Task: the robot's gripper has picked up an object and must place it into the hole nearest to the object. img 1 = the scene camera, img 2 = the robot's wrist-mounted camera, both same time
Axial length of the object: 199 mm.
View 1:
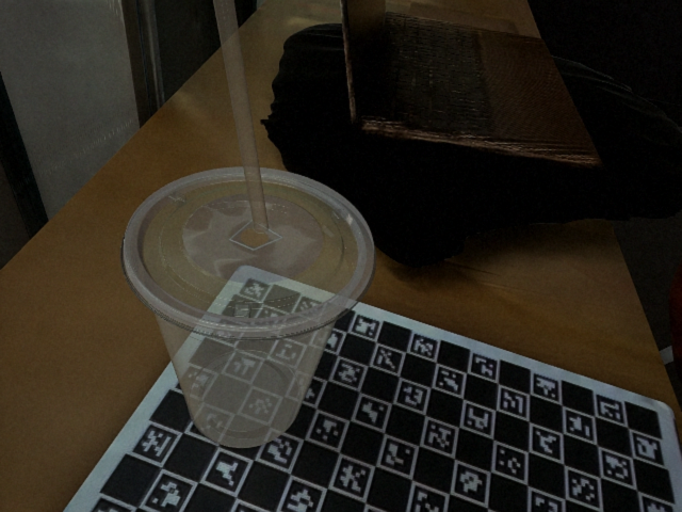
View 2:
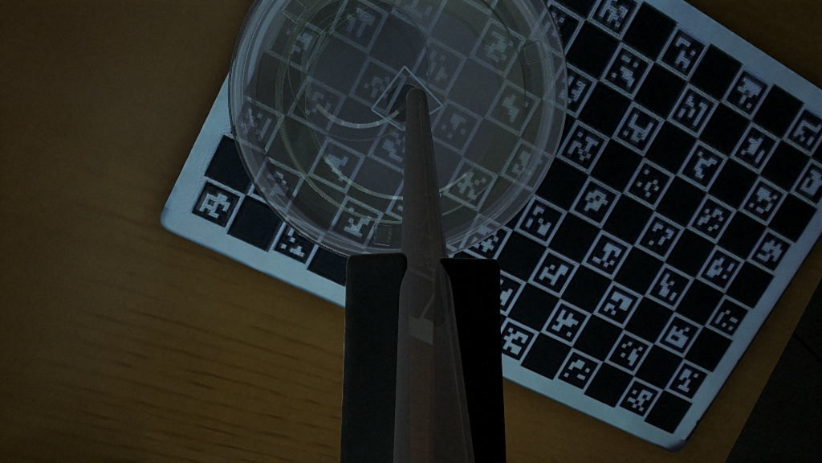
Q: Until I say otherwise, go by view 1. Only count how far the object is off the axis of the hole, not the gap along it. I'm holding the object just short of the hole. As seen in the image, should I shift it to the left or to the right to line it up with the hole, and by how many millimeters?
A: To the left, 2 mm
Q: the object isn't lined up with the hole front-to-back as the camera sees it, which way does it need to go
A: forward, toward the camera
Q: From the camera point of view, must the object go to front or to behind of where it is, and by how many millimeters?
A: To front, 1 mm
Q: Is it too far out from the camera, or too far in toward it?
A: Too far out from the camera, 1 mm.
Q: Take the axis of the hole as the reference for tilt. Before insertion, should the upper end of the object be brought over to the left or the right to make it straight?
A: right
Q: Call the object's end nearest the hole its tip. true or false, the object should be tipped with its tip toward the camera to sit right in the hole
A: true
